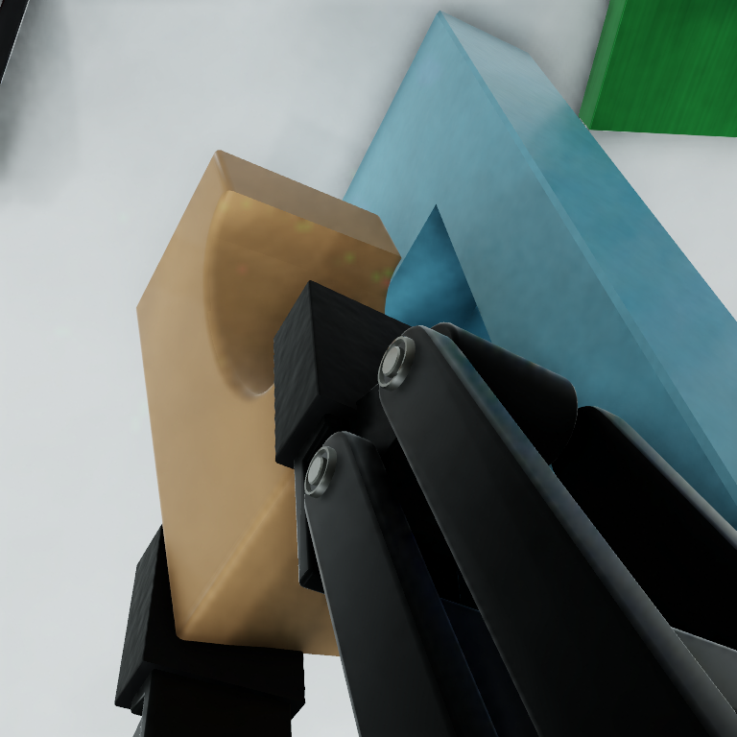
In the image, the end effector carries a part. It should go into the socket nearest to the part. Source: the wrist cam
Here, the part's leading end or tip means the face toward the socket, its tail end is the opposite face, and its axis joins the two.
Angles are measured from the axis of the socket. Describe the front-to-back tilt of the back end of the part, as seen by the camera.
Leaning toward the camera

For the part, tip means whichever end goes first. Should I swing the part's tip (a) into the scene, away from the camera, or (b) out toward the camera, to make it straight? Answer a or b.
b

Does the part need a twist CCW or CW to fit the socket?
It needs a 2.5° twist CW.

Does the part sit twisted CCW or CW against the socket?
It sits twisted 2.5° CCW.

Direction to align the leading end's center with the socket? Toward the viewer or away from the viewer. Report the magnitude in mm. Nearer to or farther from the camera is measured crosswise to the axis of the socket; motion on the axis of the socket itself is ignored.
3.8 mm away

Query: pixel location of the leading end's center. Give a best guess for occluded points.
(387, 411)

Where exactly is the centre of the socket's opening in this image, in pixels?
(427, 390)

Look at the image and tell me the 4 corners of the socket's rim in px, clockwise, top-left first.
(436, 203), (544, 473), (416, 627), (356, 341)

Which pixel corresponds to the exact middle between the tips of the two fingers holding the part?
(286, 469)

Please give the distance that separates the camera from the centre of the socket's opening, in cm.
12.5 cm

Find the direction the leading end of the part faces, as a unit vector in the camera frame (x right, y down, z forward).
[0.82, 0.24, 0.52]

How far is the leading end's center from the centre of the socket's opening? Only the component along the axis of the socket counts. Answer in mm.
6.9 mm

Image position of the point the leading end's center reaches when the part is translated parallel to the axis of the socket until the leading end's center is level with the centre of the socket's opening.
(430, 423)

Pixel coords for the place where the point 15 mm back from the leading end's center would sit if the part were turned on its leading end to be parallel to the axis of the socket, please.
(287, 384)
